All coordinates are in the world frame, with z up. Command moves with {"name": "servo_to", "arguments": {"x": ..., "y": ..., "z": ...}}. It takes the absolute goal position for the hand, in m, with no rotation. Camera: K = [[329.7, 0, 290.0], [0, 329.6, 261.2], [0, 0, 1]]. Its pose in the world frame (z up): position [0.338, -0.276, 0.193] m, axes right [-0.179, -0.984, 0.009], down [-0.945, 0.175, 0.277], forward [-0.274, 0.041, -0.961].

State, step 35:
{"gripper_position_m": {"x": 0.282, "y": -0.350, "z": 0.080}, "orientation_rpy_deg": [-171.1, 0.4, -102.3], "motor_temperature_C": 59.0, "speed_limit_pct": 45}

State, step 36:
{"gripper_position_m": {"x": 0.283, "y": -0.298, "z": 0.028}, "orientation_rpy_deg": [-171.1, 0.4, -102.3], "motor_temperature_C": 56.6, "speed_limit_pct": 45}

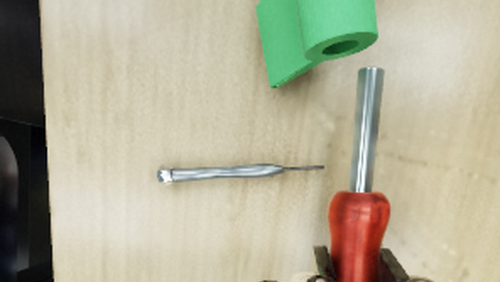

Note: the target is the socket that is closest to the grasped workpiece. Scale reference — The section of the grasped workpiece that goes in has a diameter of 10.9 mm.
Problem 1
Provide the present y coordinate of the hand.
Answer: -0.298
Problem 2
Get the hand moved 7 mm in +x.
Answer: {"name": "servo_to", "arguments": {"x": 0.290, "y": -0.298, "z": 0.028}}
